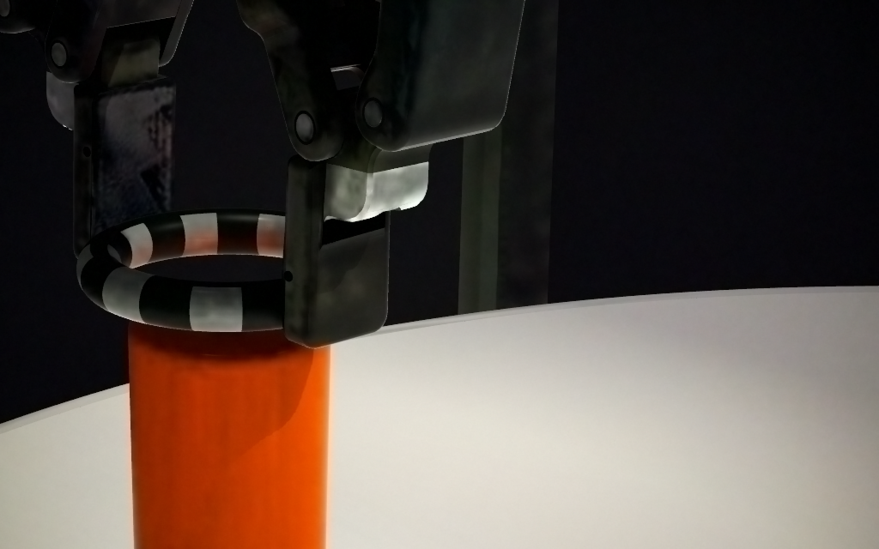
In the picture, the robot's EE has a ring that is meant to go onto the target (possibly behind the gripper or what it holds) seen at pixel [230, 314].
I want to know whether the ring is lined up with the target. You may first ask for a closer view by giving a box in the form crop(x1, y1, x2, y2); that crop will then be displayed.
crop(0, 110, 410, 520)
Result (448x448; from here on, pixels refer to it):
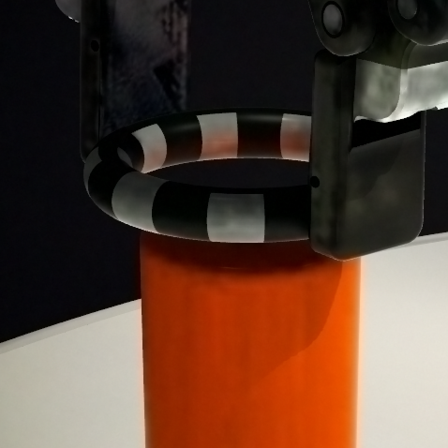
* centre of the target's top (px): [251, 223]
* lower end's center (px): [250, 198]
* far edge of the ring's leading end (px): [250, 152]
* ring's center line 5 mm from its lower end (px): [250, 171]
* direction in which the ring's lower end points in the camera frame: [-0.02, 0.96, 0.29]
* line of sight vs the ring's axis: 73°
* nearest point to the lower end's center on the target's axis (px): [251, 196]
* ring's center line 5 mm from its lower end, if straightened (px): [250, 172]
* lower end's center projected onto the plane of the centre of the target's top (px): [250, 224]
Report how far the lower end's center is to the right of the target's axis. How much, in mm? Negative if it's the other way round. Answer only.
-0.2
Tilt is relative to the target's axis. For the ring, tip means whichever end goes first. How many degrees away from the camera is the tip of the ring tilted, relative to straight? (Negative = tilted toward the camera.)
-4°
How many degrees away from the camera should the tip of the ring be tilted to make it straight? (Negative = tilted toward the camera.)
4°
